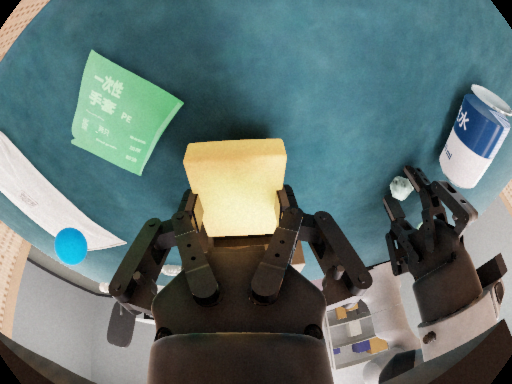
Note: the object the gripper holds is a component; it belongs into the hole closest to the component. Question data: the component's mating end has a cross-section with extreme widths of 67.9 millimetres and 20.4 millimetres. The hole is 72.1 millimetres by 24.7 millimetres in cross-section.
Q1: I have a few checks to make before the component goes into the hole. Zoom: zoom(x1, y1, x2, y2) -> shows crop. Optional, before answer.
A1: zoom(180, 120, 350, 290)
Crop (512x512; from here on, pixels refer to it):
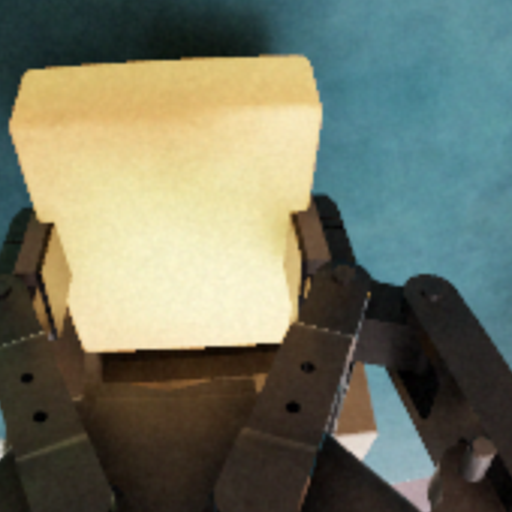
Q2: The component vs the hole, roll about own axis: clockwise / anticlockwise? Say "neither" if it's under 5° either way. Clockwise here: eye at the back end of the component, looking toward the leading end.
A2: neither
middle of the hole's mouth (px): x=186, y=348
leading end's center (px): x=184, y=323
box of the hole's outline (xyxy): [84, 310, 293, 385]
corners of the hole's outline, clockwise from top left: x=86, y=324, x=283, y=310, x=293, y=371, x=84, y=385
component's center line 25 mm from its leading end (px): x=178, y=281
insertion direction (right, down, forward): [0.00, 0.64, 0.77]
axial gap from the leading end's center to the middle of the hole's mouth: 0.014 m
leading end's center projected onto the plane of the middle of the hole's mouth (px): x=186, y=342
